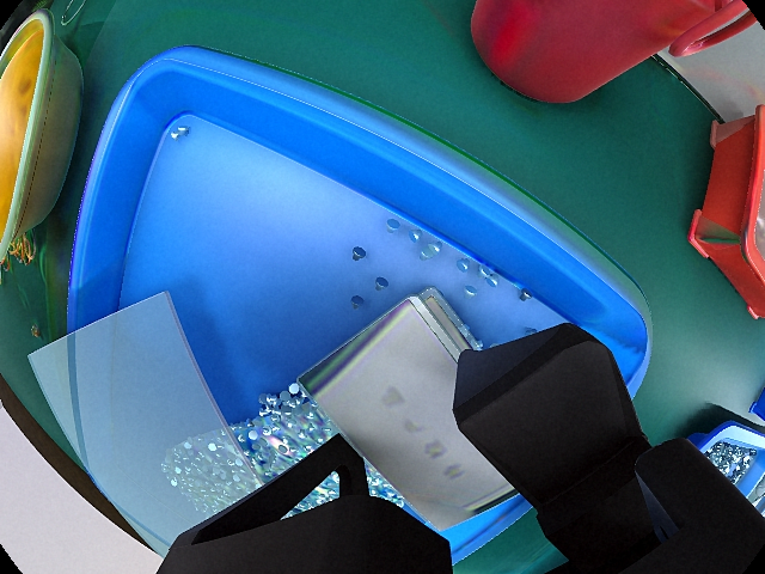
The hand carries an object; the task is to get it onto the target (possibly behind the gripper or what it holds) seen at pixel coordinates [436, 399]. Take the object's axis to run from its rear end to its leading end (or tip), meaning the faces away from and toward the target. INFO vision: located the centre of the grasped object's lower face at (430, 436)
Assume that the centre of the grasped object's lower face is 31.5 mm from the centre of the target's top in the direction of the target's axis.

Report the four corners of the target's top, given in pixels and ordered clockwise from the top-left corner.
(321, 364), (433, 282), (534, 421), (435, 479)
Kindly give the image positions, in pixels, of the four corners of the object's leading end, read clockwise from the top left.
(295, 377), (415, 289), (549, 473), (438, 530)
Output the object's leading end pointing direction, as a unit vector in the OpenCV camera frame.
[0.15, -0.11, 0.98]
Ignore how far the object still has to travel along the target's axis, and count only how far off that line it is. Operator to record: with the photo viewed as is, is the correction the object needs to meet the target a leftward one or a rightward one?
Rightward
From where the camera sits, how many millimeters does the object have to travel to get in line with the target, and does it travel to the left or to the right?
4.1 mm, to the right
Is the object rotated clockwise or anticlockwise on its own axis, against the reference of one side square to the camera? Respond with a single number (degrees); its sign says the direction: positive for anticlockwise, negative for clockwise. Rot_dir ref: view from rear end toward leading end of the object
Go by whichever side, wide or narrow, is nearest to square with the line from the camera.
36.0
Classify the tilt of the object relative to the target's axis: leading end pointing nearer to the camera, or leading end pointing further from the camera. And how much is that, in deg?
7.0° further
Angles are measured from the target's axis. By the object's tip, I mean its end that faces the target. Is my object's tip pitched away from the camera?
Yes.
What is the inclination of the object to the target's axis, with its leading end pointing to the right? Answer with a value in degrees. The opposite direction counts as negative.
3.3
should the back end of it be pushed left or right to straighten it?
right
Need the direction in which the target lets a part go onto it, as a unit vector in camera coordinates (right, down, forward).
[0.08, -0.22, 0.97]
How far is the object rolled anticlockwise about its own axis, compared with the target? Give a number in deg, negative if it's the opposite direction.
-0.2
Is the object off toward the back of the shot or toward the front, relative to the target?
Toward the front
